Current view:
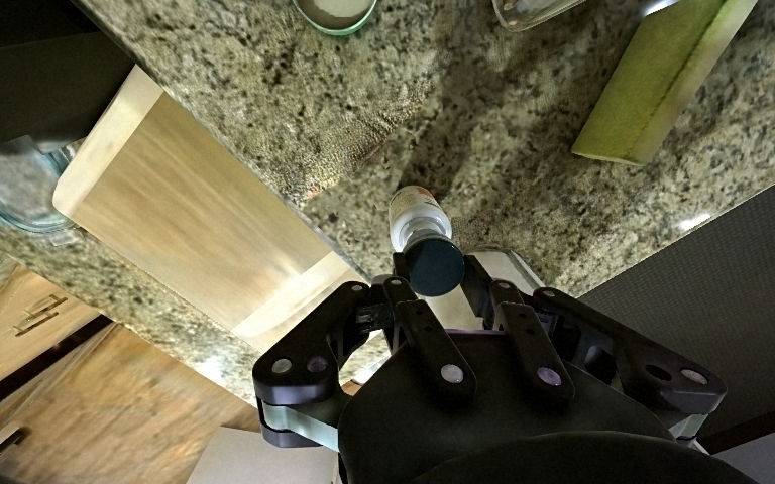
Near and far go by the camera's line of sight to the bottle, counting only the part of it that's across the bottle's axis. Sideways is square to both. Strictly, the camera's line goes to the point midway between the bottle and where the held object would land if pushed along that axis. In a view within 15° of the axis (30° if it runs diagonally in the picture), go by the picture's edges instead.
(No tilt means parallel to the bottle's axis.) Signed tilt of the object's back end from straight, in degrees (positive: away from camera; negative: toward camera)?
-4°
